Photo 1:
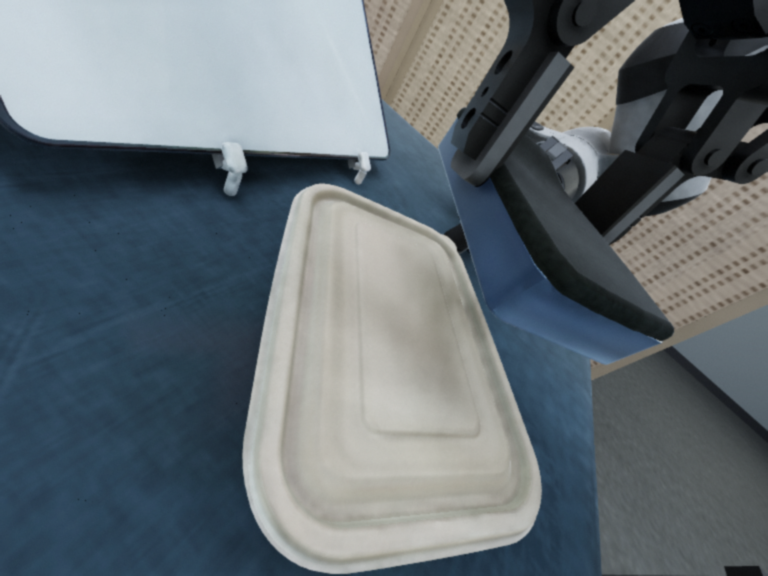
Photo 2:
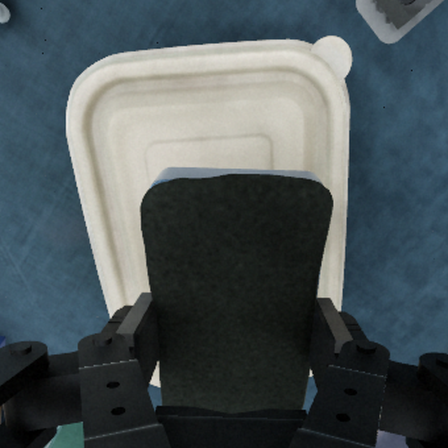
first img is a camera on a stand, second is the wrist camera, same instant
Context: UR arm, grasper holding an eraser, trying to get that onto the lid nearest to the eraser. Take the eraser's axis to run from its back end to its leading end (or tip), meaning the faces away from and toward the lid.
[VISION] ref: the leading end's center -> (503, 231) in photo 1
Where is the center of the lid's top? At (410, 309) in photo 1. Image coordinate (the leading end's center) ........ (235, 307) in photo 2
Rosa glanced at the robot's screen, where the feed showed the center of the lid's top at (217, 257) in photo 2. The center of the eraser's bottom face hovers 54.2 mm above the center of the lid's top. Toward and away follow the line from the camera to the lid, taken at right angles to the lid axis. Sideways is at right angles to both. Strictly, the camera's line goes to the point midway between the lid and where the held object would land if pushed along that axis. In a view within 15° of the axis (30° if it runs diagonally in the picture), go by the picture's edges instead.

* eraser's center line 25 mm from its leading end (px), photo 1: (558, 181)
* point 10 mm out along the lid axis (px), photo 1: (421, 297)
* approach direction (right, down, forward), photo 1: [-0.50, 0.60, 0.63]
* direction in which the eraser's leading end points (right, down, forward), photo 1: [-0.51, 0.59, 0.63]
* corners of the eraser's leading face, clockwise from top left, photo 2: (156, 165), (322, 170), (292, 410), (172, 407)
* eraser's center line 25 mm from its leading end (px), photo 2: (234, 348)
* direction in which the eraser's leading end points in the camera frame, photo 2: [0.00, -0.50, 0.87]
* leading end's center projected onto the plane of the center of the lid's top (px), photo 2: (238, 247)
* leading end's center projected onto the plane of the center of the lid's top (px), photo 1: (425, 306)
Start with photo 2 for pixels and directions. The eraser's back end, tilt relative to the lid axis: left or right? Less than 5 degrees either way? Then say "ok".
ok
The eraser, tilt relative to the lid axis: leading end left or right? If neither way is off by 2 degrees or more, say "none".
none
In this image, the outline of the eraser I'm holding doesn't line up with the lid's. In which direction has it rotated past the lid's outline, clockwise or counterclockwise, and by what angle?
Clockwise, 5°.
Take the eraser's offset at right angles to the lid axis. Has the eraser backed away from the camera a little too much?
No
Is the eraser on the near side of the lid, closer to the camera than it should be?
Yes
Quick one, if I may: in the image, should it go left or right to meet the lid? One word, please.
left
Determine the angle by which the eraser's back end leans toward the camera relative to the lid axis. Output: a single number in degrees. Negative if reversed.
-1
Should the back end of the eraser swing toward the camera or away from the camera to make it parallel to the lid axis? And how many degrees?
toward, 1 degree
